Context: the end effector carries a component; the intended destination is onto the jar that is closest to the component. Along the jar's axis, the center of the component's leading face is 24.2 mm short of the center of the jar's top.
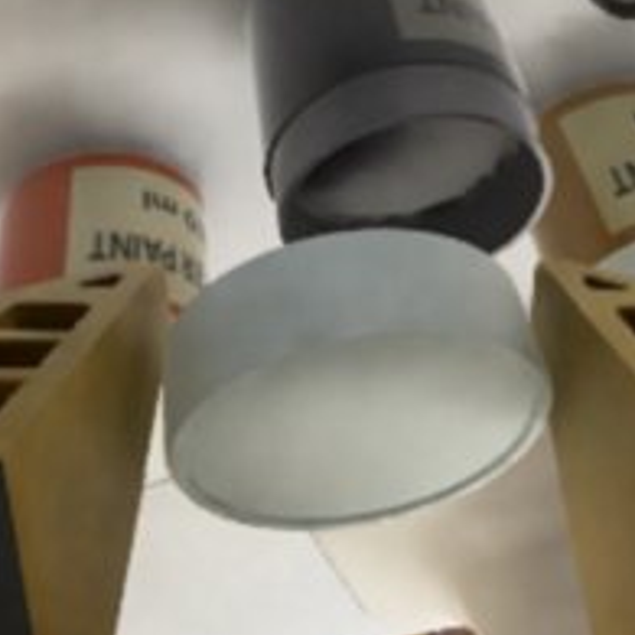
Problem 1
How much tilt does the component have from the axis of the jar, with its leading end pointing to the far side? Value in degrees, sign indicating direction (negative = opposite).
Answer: 2
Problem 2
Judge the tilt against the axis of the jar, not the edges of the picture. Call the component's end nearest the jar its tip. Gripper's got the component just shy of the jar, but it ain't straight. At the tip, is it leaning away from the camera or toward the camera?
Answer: Away
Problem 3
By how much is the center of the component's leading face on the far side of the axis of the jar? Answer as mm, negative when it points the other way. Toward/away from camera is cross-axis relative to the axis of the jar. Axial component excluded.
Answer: -6
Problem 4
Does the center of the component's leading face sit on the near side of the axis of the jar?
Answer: Yes
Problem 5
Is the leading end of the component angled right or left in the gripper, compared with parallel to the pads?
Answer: Left
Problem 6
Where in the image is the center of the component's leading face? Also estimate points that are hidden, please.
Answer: [343, 341]
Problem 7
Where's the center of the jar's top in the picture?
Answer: [415, 208]
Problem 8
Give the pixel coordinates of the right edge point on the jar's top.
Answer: [553, 177]
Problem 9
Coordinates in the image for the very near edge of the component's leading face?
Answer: [311, 233]
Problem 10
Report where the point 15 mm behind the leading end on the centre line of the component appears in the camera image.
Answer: [361, 440]
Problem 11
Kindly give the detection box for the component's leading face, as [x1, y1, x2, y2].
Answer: [162, 225, 520, 434]
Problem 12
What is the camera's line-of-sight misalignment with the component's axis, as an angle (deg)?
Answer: 59°
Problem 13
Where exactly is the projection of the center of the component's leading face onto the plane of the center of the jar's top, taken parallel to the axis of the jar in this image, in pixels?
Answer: [319, 209]
